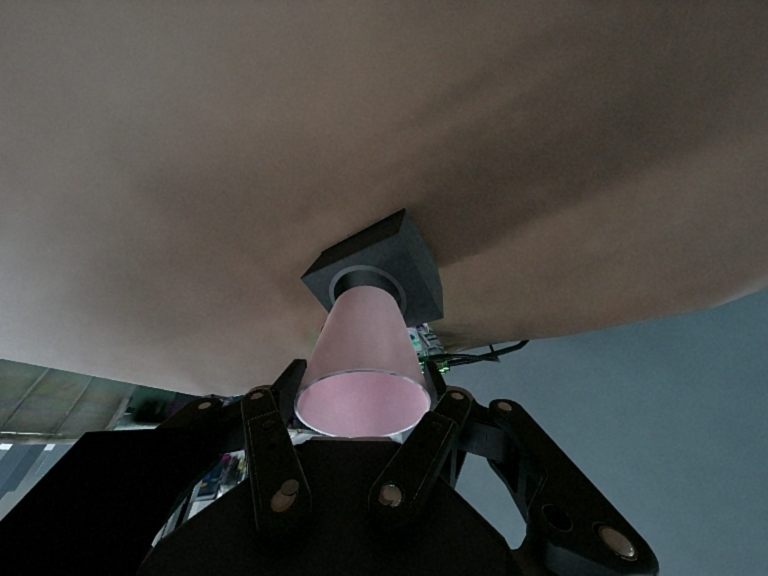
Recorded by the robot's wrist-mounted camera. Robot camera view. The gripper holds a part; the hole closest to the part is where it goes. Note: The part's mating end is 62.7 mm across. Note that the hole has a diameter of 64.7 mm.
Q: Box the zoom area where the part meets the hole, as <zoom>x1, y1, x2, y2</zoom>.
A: <zoom>260, 200, 500, 440</zoom>
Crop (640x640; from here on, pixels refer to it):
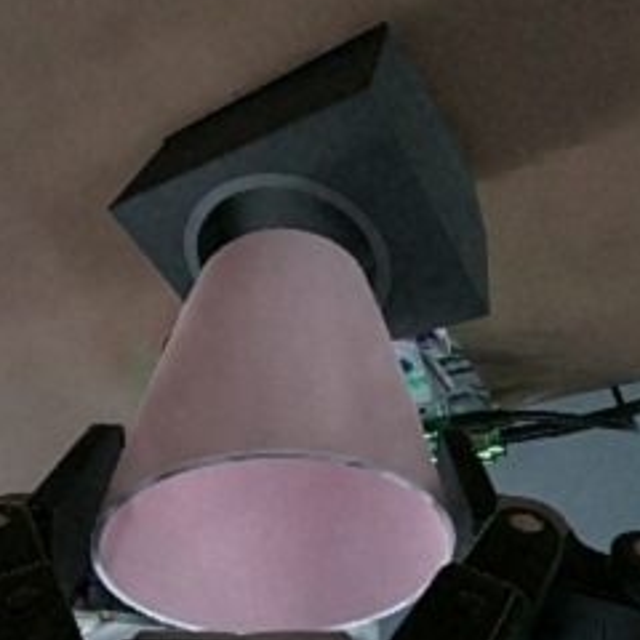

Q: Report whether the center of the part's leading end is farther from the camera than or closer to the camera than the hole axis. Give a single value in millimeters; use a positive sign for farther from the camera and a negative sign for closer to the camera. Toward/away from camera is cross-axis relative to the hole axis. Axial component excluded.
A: -4.7

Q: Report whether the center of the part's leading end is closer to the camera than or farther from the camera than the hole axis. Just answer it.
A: closer

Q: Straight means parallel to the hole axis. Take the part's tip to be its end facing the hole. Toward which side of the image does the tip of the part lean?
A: Left

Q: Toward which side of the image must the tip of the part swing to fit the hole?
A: Right

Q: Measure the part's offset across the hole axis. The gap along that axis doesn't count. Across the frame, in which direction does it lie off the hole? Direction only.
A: right

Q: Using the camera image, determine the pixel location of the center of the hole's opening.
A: (285,266)

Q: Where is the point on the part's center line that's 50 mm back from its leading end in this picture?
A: (280,424)

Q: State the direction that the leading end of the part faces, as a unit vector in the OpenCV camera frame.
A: [-0.05, -0.59, 0.81]

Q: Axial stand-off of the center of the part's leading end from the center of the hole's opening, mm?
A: 18.2 mm

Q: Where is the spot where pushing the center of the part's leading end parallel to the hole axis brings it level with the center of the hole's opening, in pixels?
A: (295,259)
